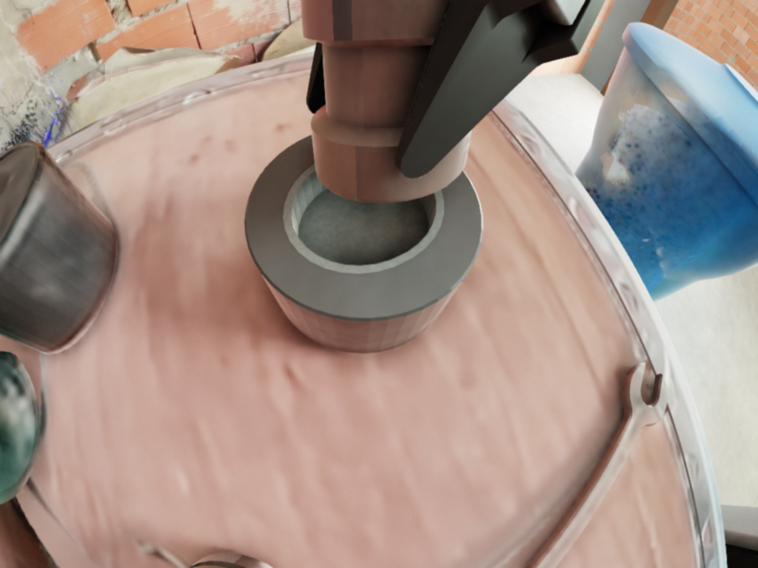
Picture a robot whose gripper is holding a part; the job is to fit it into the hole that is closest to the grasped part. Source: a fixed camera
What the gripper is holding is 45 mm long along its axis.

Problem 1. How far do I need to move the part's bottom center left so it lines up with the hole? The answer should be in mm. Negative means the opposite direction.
5.5
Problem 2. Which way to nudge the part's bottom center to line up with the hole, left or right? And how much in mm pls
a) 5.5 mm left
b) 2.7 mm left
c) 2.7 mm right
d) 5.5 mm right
a
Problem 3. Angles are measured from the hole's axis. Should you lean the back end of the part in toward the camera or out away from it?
toward
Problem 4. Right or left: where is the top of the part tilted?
left
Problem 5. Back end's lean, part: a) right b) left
b
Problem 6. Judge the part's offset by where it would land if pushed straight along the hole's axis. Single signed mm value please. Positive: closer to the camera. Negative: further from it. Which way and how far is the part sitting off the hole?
-4.4
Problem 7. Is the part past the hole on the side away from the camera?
Yes
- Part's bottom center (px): (391, 161)
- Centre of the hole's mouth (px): (364, 202)
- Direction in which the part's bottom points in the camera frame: [0.06, 0.63, 0.78]
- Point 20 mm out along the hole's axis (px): (366, 143)
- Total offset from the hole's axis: 7.1 mm
